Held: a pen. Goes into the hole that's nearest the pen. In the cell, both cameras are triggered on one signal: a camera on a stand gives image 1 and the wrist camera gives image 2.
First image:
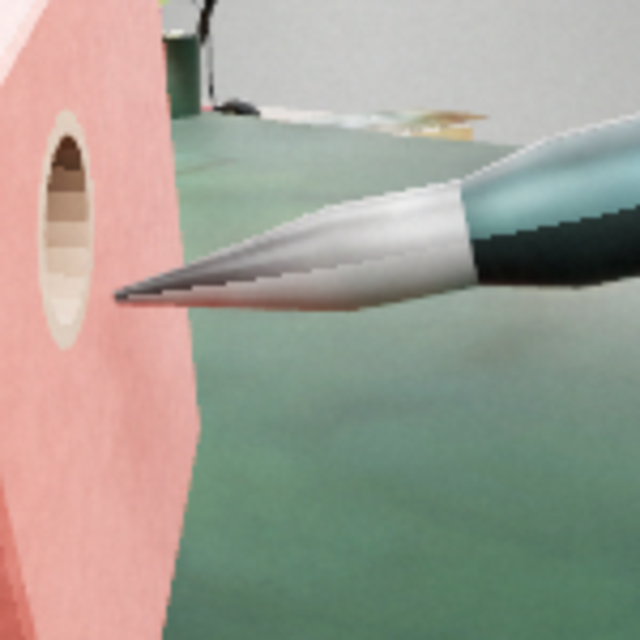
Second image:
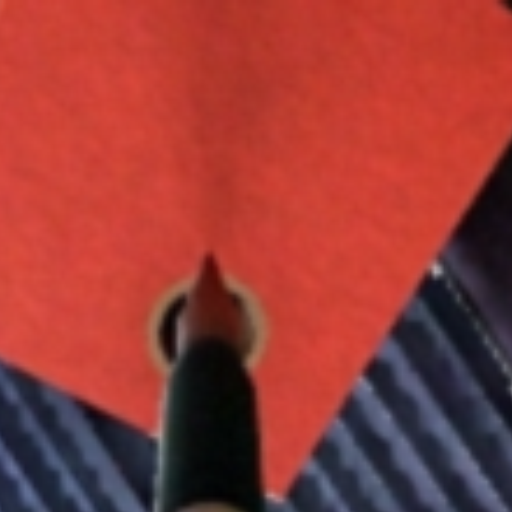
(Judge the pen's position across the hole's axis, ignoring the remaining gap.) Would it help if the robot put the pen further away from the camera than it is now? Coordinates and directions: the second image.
Yes
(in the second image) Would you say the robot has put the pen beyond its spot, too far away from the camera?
No
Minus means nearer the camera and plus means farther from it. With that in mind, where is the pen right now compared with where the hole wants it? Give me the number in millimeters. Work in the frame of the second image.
-8.9 mm
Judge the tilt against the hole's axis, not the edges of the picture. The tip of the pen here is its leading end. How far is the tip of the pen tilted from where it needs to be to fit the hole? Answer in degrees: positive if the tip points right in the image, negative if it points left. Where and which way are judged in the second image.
+9°
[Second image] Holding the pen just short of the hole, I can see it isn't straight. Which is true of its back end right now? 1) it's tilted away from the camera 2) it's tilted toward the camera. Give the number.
1
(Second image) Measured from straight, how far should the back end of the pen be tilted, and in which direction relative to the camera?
7°, toward the camera
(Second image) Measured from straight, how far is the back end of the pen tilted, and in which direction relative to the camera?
7°, away from the camera
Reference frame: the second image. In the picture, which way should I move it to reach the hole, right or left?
left
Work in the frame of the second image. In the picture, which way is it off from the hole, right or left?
right
